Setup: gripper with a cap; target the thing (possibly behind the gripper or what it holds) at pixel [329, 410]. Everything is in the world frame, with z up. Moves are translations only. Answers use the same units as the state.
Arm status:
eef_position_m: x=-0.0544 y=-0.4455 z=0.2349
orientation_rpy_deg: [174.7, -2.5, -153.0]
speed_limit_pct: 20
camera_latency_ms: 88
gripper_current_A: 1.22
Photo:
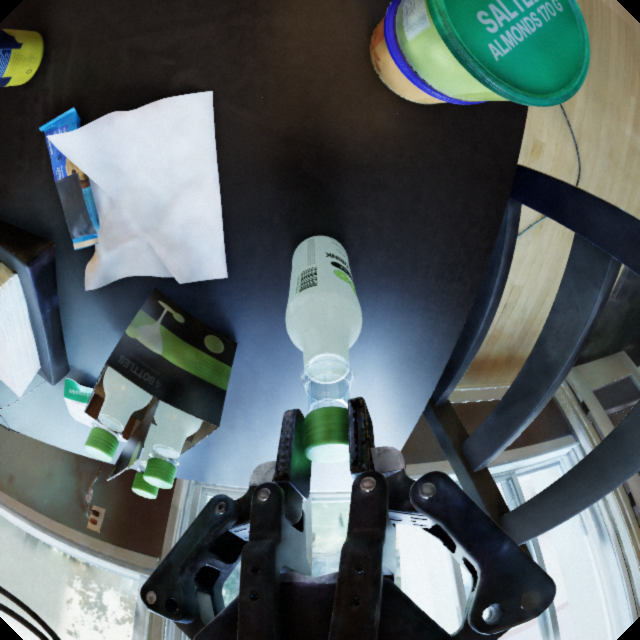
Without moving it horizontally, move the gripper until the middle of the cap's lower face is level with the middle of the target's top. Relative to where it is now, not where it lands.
x=0.0000 y=0.0000 z=-0.0037
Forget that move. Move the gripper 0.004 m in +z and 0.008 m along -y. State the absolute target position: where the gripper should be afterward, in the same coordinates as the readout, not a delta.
x=-0.0544 y=-0.4535 z=0.2389
